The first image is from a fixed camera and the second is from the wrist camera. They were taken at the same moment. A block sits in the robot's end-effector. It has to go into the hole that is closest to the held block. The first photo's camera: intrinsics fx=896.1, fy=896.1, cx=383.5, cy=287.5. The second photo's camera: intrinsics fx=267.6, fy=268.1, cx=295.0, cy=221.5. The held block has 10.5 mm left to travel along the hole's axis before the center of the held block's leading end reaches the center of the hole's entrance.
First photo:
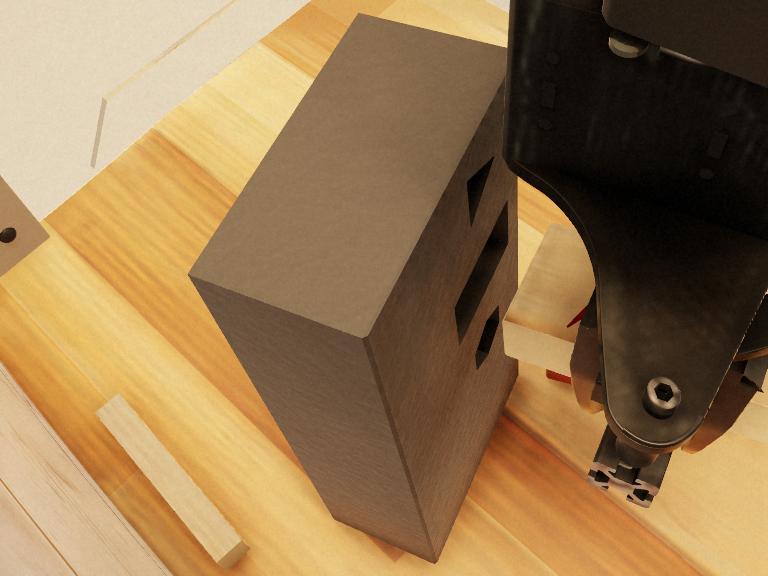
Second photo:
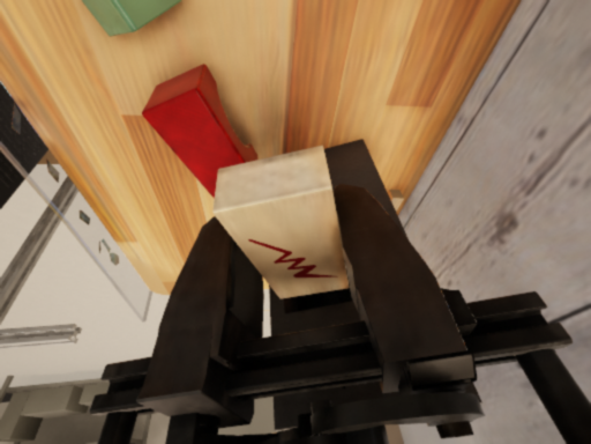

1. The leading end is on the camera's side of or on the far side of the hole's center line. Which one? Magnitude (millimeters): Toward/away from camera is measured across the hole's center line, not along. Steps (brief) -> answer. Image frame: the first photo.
The first photo: leading end at (526, 287), hole at (483, 273)
The second photo: leading end at (312, 277), hole at (316, 287)
Let g be the gap along the axis, d the offset away from the first photo's camera, and s the offset downward in the first photo
s ≈ 0.1 mm
In the first photo it looks 10.3 mm out along the axis: 0.97 g + 0.23 d = 10.3
In the second photo it looks 4.6 mm out along the axis: 0.44 g + 0.86 d + 0.25 s = 4.6
Solving: g = 10.6 mm, d = -0.1 mm
Answer: 0.1 mm to the camera's side
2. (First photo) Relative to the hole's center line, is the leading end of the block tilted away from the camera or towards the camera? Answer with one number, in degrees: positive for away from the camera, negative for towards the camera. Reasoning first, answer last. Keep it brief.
If it were straight, the block would be seen about 80° from end-on
It's seen about 76° from end-on
Its rear end leans 80 - 76 = 4° towards the camera, so its leading end points away from the camera
Answer: 4
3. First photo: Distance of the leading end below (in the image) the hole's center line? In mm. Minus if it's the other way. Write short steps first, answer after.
Leading end at (526, 287), hole at (483, 273)
Gap along the axis ≈ 10.5 mm
Pushed straight in, it lands at (483, 273)
Its miss has a component of 0.6 px down in the image
Scale that way ≈ 4.34 px/mm
Offset = 0.6 / 4.34 = 0.1 mm
Answer: 0.1
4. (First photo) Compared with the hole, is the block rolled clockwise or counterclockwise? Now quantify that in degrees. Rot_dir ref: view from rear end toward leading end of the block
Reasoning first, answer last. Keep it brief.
Across its leading end, its midline runs from (501, 337) to (549, 241)
Matched to the hole, that would run from (502, 338) to (549, 239)
So it's rolled about 2° clockwise
Answer: 2° clockwise
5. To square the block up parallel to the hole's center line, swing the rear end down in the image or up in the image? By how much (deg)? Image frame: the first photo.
1° down
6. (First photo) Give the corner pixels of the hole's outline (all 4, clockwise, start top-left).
(507, 198), (508, 243), (459, 347), (454, 308)
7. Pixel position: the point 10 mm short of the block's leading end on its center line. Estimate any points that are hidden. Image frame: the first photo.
(568, 300)
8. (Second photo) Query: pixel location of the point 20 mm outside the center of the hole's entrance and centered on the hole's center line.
(307, 266)
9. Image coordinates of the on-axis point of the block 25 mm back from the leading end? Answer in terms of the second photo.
(300, 248)
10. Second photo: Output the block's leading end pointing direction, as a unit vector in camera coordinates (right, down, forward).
[0.21, 0.56, 0.80]
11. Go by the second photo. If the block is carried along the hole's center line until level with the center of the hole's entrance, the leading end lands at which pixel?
(316, 287)
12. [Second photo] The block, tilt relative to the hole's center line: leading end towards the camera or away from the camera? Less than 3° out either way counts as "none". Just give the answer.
Away
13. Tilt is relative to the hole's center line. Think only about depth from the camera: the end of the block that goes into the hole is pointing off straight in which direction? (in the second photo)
Away from the camera
